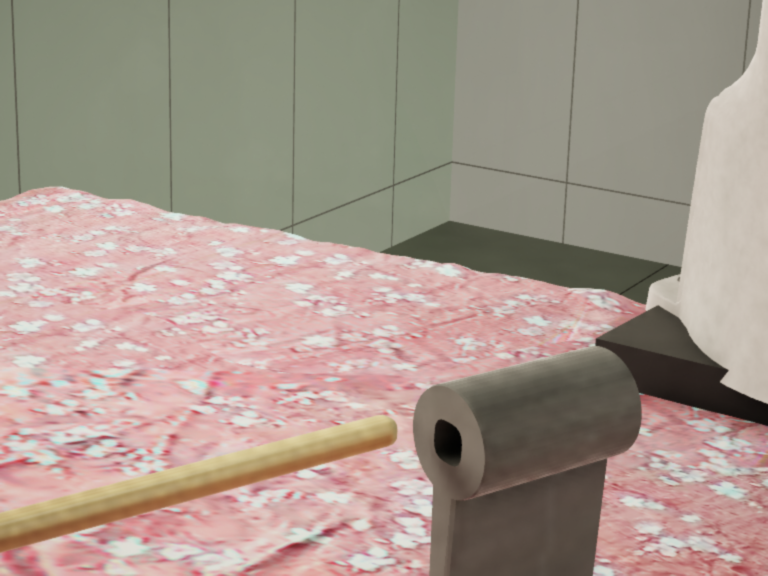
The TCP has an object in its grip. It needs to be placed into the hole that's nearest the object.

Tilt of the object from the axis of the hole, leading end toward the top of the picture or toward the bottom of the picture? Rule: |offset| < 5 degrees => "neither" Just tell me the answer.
neither
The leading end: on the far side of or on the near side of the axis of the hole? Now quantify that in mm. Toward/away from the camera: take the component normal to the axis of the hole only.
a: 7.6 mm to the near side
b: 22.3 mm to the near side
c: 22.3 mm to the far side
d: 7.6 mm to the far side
d
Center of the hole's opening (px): (447, 442)
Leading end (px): (393, 428)
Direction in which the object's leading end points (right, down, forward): [0.81, -0.17, 0.56]
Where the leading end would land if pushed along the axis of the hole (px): (422, 420)
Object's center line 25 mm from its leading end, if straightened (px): (302, 451)
